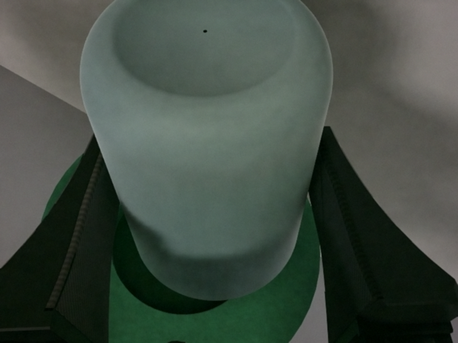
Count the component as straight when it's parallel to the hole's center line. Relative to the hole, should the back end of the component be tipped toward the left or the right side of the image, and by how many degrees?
Toward the right side, 11 degrees

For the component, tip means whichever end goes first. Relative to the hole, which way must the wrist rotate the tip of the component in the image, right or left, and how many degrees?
Left, 11 degrees

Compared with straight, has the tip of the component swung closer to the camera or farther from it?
closer

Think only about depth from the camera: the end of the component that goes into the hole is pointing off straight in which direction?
Toward the camera

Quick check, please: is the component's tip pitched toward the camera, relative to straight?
Yes

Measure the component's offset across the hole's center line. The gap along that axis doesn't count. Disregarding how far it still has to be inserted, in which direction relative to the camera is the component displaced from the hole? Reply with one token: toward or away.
away

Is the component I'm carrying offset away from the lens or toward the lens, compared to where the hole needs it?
It's offset away from the lens.

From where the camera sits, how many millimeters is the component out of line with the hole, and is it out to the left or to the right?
11.2 mm, to the right
